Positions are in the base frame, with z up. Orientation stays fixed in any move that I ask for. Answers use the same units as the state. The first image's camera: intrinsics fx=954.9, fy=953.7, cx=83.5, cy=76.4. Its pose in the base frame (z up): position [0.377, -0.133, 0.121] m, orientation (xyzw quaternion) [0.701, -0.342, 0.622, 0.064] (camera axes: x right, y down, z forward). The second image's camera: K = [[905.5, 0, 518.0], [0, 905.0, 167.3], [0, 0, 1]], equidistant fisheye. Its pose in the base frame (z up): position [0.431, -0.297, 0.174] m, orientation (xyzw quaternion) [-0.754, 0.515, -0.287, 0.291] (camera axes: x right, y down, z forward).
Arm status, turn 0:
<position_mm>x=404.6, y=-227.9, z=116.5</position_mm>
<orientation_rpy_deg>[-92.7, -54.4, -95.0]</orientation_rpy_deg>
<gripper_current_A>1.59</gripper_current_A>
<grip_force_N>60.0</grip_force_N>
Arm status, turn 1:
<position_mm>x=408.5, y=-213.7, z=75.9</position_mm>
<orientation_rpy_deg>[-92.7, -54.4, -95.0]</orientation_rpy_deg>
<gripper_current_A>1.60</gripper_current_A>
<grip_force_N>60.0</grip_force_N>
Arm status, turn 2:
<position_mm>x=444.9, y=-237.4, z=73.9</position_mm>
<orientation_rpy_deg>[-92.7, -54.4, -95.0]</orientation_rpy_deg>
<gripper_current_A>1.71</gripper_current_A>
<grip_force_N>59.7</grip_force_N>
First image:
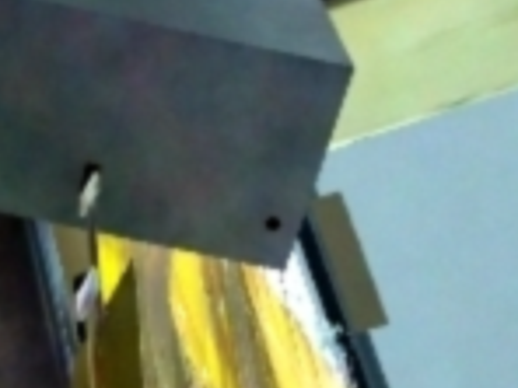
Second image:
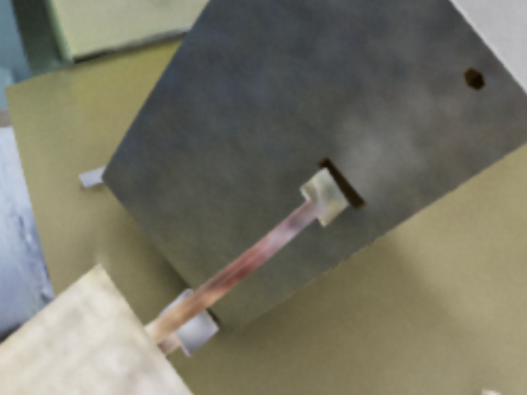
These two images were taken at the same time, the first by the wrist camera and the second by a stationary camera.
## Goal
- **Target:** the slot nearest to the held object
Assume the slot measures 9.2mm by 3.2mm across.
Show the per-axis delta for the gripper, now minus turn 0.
x=40.3, y=-9.5, z=-42.6
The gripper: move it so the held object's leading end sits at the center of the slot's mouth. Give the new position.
x=445.9, y=-237.9, z=73.9
